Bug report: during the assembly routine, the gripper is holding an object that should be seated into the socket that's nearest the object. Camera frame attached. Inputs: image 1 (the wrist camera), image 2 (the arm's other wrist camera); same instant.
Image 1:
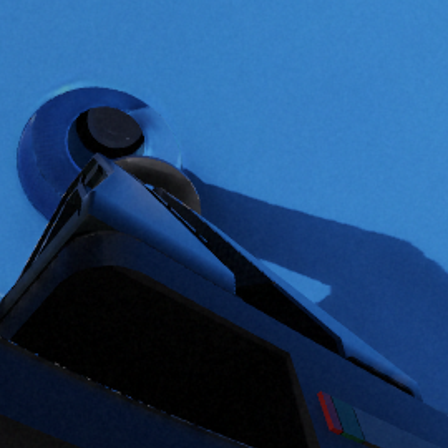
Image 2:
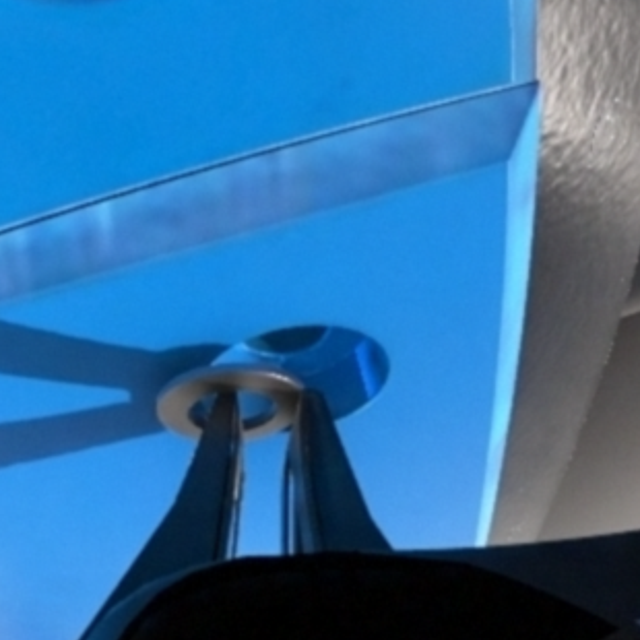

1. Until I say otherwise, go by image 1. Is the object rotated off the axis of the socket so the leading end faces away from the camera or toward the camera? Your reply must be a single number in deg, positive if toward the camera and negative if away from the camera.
-3

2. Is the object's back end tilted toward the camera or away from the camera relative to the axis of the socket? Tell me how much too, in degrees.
Toward, 3°
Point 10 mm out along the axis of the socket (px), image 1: [92, 185]
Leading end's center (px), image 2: [231, 400]
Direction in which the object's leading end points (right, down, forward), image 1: [-0.01, -0.38, 0.92]
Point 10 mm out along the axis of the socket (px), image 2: [303, 426]
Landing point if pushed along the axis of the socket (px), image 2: [229, 385]

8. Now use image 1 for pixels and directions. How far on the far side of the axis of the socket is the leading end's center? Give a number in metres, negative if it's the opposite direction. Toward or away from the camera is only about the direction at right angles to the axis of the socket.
0.0076

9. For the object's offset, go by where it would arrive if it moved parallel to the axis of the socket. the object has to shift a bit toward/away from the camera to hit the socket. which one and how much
toward, 7.6 mm
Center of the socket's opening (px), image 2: [296, 385]
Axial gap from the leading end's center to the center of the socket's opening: 0.0037 m
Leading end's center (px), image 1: [138, 212]
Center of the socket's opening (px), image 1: [98, 167]
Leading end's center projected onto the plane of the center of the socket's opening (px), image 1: [139, 205]
